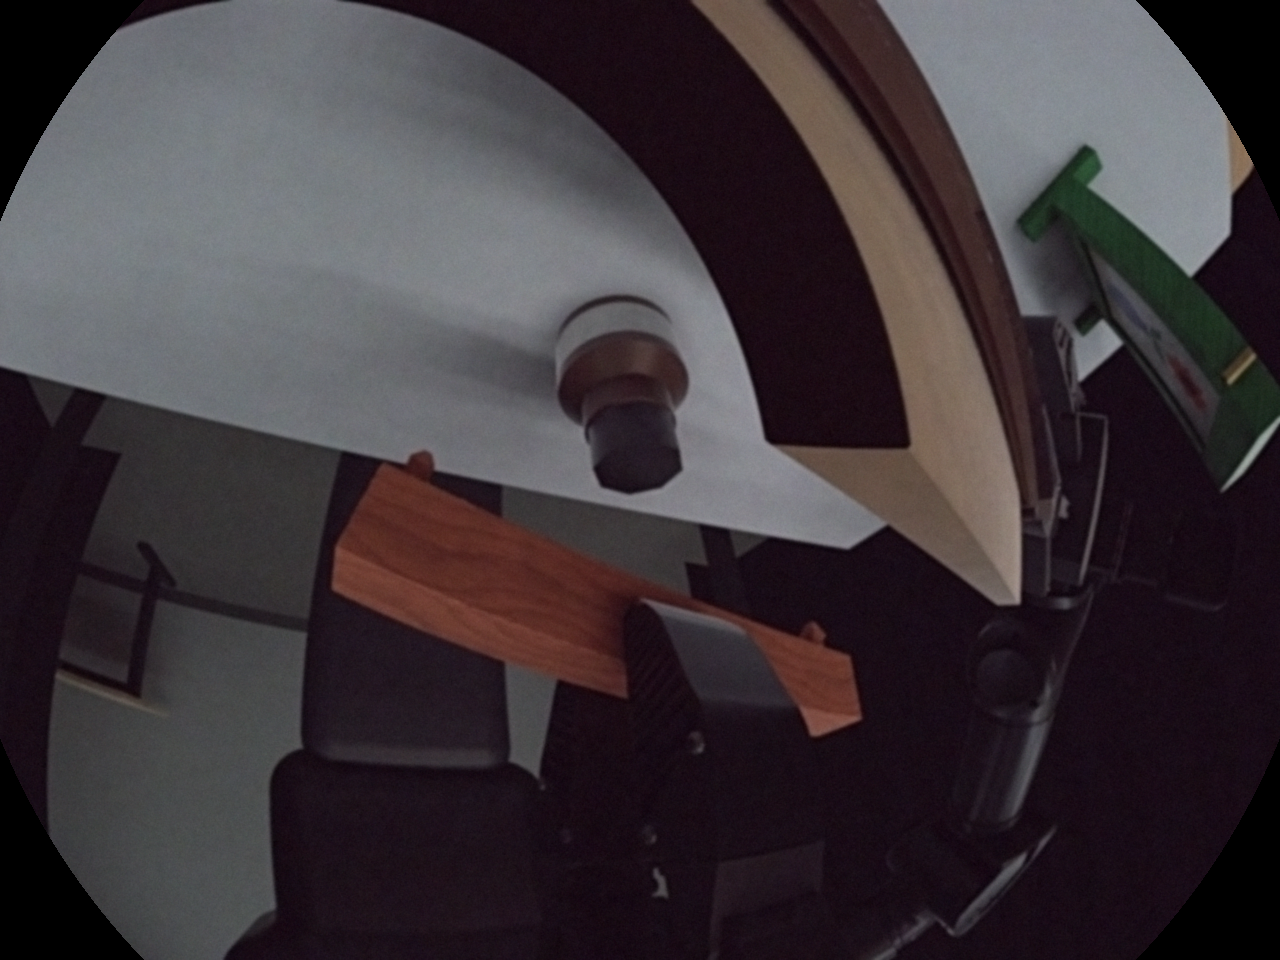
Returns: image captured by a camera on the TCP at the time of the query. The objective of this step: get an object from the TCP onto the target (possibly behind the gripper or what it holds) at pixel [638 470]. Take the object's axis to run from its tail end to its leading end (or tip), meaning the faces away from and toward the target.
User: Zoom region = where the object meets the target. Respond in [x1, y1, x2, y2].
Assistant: [270, 190, 850, 770]
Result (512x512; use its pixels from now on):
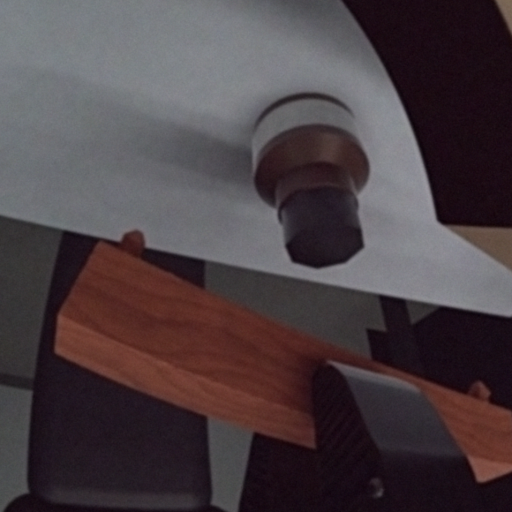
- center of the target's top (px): (325, 247)
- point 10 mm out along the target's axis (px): (329, 268)
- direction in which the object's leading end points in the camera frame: [0.04, -0.69, 0.73]
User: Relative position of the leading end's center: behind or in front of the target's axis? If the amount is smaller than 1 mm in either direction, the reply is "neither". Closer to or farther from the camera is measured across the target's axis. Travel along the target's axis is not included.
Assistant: in front
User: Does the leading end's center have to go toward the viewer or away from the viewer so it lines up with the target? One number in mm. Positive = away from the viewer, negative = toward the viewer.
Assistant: 3.6
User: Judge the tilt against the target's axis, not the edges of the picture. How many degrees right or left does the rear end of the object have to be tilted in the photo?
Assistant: 9° right.
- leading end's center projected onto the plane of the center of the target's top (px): (324, 242)
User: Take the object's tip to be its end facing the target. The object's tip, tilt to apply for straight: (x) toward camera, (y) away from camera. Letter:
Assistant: x
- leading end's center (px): (339, 326)
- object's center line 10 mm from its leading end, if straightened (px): (344, 354)
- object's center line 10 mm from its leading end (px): (338, 351)
